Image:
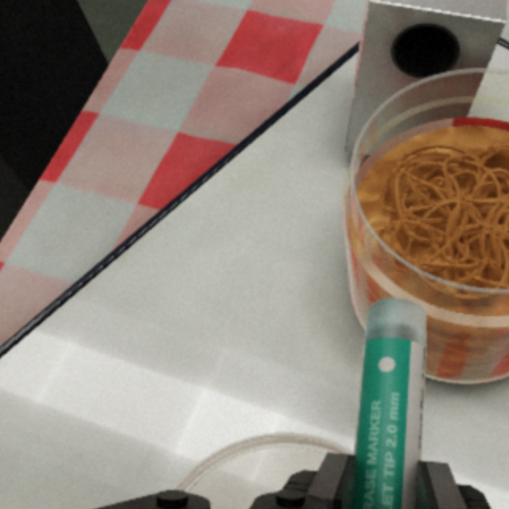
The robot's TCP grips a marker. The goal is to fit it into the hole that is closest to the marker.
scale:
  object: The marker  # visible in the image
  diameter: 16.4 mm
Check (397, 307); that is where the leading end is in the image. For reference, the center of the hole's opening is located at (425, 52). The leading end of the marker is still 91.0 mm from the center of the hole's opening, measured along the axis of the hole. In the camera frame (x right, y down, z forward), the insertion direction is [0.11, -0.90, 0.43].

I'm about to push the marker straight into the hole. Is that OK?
Not yet. Move the marker 2.7 mm to the right and 4.1 mm nearer to the camera. Then guide it straight in.
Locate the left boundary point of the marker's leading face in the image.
(368, 305)
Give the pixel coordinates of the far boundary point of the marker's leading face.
(396, 319)
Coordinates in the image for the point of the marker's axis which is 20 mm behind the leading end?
(392, 379)
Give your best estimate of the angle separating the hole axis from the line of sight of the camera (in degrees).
42
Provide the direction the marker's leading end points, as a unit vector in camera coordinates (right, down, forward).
[0.11, -0.90, 0.41]
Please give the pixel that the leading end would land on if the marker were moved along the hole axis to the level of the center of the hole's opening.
(416, 61)
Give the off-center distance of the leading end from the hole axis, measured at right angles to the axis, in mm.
4.9
